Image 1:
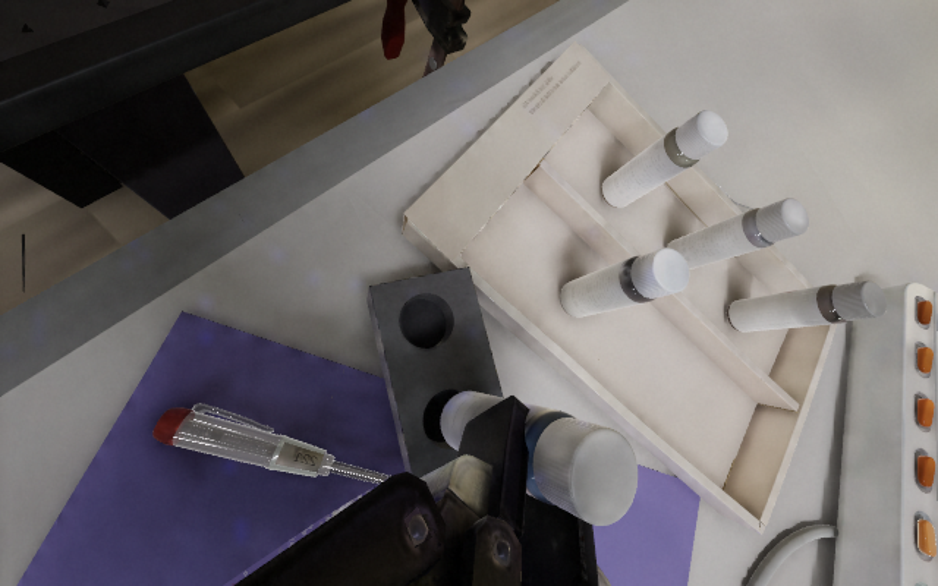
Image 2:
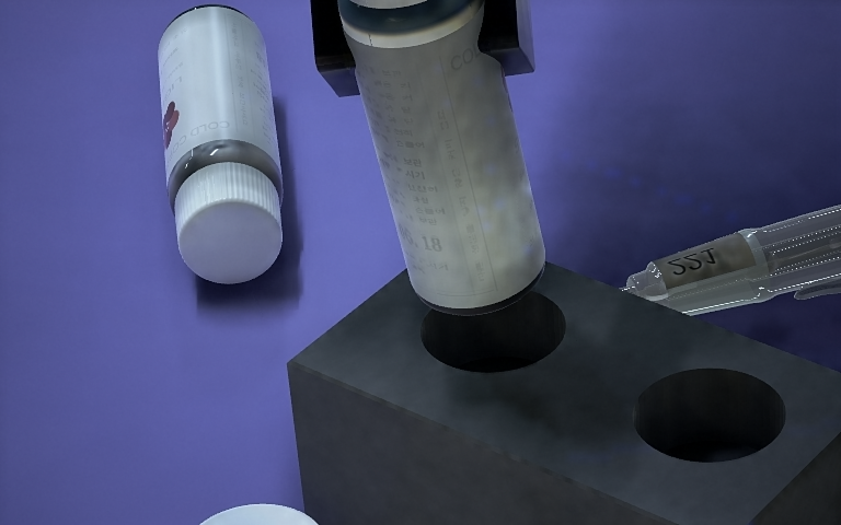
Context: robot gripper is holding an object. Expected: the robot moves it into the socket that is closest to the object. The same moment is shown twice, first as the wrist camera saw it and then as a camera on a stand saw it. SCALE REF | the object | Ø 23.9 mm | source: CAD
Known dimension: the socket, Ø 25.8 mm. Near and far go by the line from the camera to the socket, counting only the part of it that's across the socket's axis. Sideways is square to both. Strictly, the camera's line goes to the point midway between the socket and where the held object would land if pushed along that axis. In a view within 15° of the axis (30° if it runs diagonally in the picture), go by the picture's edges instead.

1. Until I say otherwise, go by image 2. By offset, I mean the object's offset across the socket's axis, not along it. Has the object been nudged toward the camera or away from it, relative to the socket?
Toward it
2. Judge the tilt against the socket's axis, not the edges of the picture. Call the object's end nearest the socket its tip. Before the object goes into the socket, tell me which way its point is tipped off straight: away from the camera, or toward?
Away
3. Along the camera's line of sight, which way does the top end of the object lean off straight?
Toward the camera
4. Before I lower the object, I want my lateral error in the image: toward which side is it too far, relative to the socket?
The left.
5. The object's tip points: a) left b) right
b
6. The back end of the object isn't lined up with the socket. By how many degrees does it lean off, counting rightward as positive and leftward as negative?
-8°
